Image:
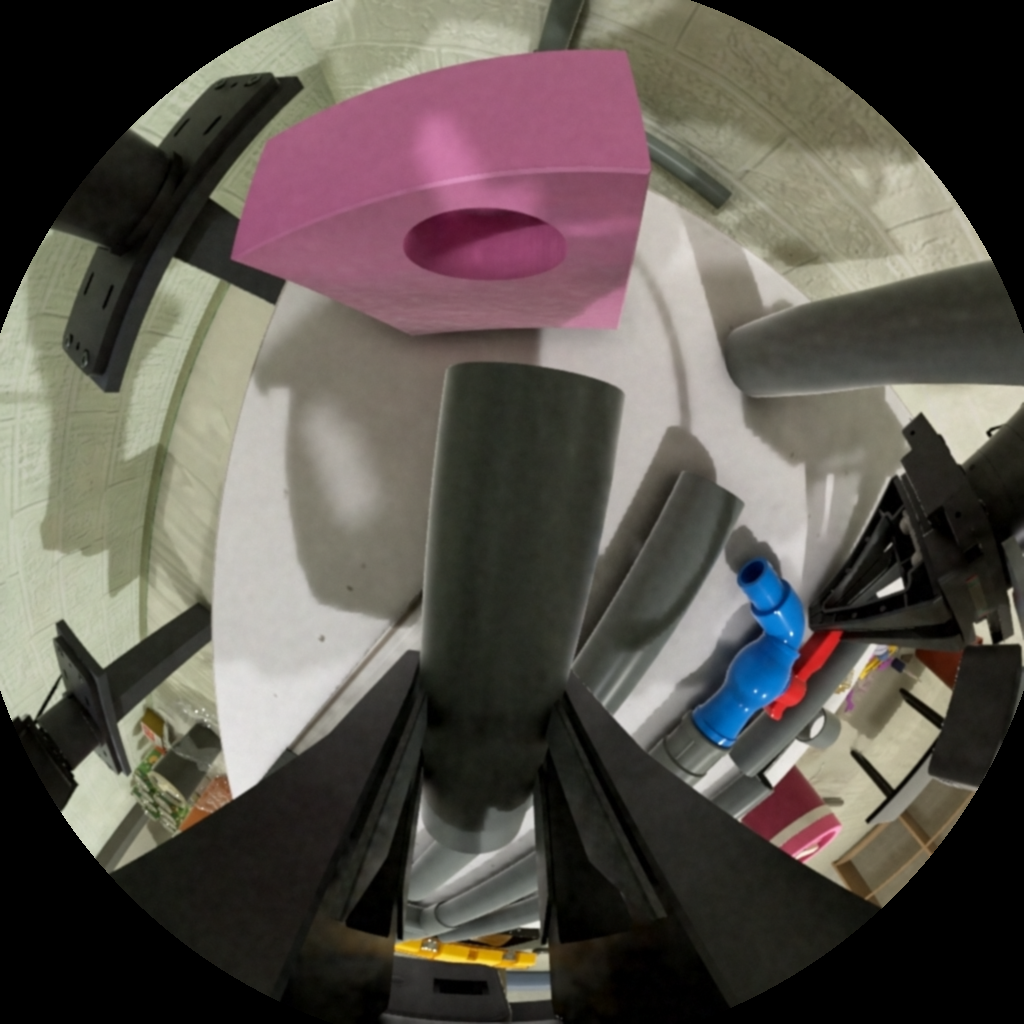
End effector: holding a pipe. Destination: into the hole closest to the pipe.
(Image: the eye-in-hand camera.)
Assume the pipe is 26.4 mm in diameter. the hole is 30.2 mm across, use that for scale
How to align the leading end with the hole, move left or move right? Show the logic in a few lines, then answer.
Leading end at (536, 381), hole at (485, 250)
Gap along the axis ≈ 26.9 mm
Pushed straight in, it lands at (539, 224)
Its miss has a component of 52.9 px right
Scale that way ≈ 5.88 px/mm
Offset = 52.9 / 5.88 = 9.0 mm
=> left
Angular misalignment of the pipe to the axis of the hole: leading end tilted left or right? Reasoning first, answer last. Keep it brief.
Leading end at (536, 381)
50 mm back along its center line: (493, 673)
If it were straight, that would be at (523, 676)
The difference has a component of 30.7 px left
At about 5.54 px/mm, that's 30.7 / 5.54 = 5.5 mm
Its back end leans asin(5.5 / 50) = 6° that way, so its leading end points right
=> right
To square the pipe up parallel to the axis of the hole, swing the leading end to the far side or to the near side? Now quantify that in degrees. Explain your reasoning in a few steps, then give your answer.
Leading end at (536, 381)
50 mm back along its center line: (493, 673)
If it were straight, that would be at (523, 676)
The difference has a component of 1.6 px to the far side
At about 3.25 px/mm, that's 1.6 / 3.25 = 0.5 mm
Its back end leans asin(0.5 / 50) = 1° that way, so its leading end points to the near side
=> 1° to the far side
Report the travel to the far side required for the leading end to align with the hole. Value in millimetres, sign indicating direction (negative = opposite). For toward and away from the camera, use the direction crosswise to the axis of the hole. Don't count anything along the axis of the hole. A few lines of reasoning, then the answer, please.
Leading end at (536, 381), hole at (485, 250)
Gap along the axis ≈ 26.9 mm
Pushed straight in, it lands at (539, 224)
Its miss has a component of 28.0 px to the near side
Scale that way ≈ 2.67 px/mm
Offset = 28.0 / 2.67 = 10.5 mm
=> 10.5
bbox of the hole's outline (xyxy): [402, 207, 567, 280]
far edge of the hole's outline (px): (488, 280)
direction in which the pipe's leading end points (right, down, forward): [0.14, -0.97, -0.22]
